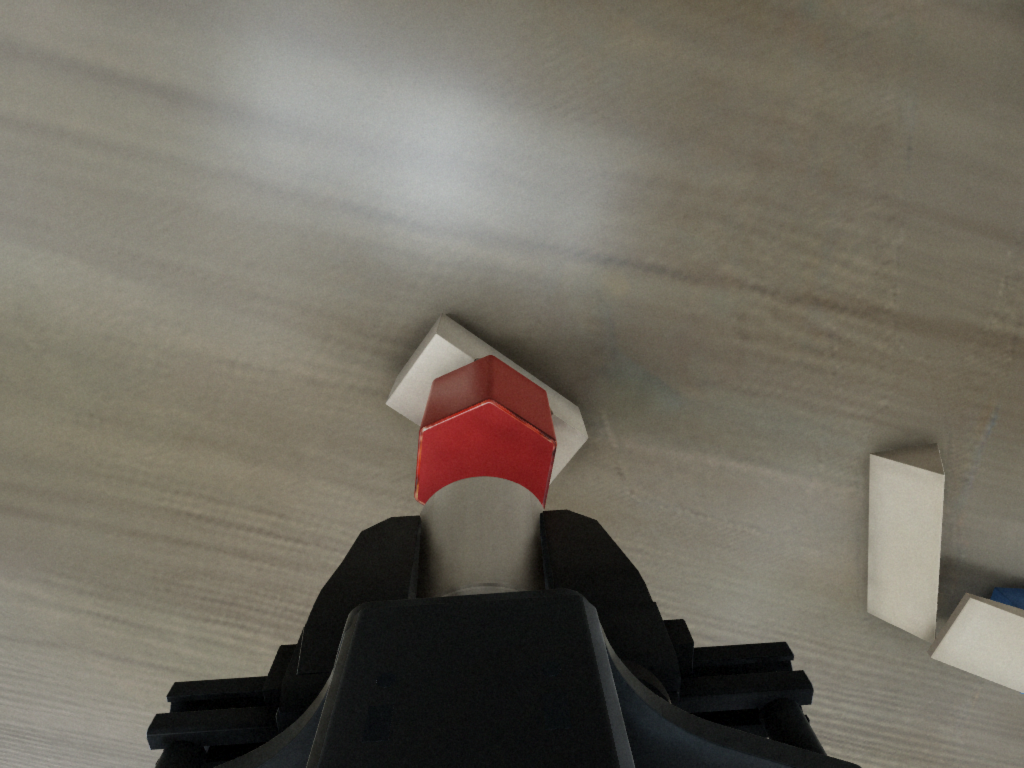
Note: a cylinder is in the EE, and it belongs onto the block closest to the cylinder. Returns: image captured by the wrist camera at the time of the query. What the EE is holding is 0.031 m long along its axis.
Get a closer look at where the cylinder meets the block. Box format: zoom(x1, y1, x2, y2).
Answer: zoom(330, 320, 700, 690)
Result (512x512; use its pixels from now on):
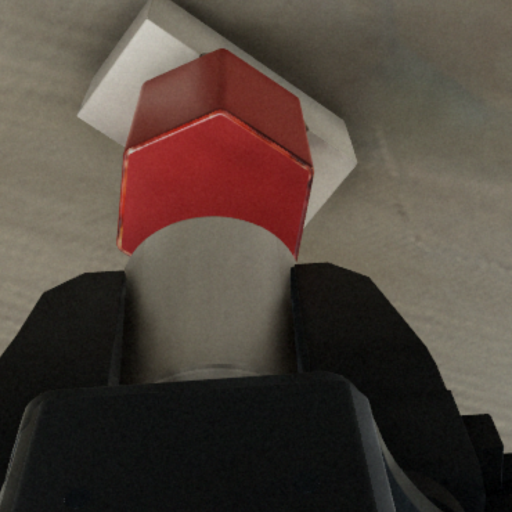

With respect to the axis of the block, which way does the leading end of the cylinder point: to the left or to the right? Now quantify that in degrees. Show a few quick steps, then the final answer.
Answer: Leading end at [211, 283]
10 mm back along its center line: [212, 328]
If it were straight, that would be at [210, 317]
The difference has a component of 2.3 px to the right
At about 6.5 px/mm, that's 2.3 / 6.5 = 0.4 mm
Its rear end leans asin(0.4 / 10) = 2° that way, so its leading end points to the left
Answer: left, 2°

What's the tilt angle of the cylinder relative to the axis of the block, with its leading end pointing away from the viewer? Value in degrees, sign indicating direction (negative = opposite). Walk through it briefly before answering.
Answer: If it were straight, the cylinder would be seen about 31° from end-on
It's seen about 43° from end-on
Its rear end leans 43 - 31 = 12° away from the viewer, so its leading end points toward the viewer
Answer: -12

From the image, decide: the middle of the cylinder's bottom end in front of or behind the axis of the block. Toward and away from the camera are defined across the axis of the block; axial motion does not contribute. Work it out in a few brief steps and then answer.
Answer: Leading end at [211, 283], block at [214, 210]
Gap along the axis ≈ 31.9 mm
Pushed straight on, it lands at [214, 196]
Its miss has a component of 13.1 px toward the viewer
Scale that way ≈ 4.59 px/mm
Offset = 13.1 / 4.59 = 2.9 mm
Answer: in front
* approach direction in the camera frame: [-0.02, -0.33, 0.94]
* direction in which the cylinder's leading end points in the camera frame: [-0.05, -0.52, 0.85]
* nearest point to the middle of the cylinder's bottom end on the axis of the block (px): [211, 298]
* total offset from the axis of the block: 2.9 mm
